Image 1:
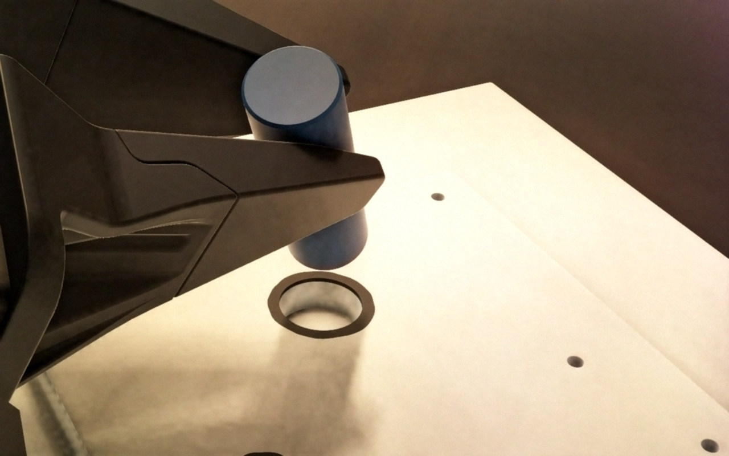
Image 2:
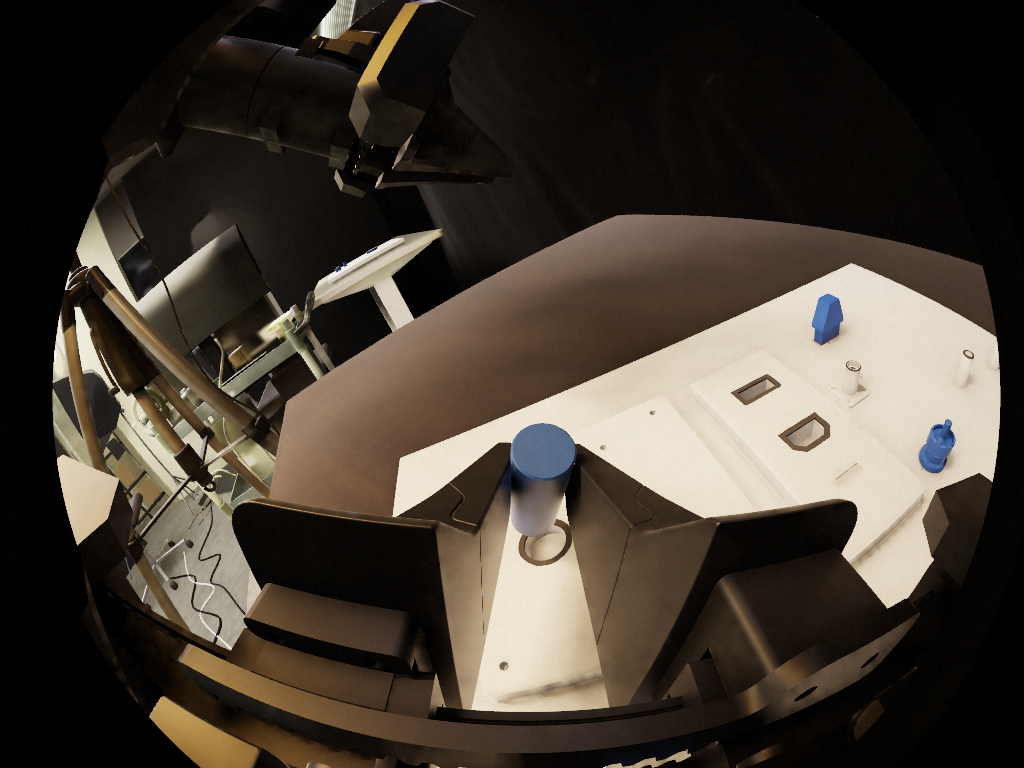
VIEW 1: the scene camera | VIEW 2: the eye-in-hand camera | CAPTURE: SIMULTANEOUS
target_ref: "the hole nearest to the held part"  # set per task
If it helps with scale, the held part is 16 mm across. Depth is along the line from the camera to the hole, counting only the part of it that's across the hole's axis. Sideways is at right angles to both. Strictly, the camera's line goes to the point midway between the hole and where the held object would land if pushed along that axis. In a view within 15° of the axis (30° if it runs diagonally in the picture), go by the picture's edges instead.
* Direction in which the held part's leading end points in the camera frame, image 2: [-0.01, 0.63, 0.78]
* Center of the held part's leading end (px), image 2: [533, 516]
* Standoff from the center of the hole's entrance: 18.3 mm

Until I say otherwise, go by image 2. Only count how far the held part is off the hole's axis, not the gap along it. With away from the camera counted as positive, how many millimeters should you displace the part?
0.9 mm

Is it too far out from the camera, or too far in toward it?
Too far in toward the camera, 0.9 mm.
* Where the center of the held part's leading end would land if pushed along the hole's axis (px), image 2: [548, 541]
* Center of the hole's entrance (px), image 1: [320, 303]
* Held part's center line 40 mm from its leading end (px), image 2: [541, 466]
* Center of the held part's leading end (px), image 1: [327, 234]
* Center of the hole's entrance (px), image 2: [544, 541]
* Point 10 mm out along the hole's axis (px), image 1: [323, 264]
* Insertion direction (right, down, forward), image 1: [-0.08, 0.82, 0.57]

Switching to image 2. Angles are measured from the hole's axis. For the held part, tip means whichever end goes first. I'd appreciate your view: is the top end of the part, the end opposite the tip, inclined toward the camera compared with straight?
Yes
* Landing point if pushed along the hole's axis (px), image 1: [321, 308]
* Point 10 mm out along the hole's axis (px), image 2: [536, 528]

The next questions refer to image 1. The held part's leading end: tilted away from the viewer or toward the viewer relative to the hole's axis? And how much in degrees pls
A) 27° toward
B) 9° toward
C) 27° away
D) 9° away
C

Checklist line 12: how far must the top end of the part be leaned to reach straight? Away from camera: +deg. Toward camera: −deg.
27°
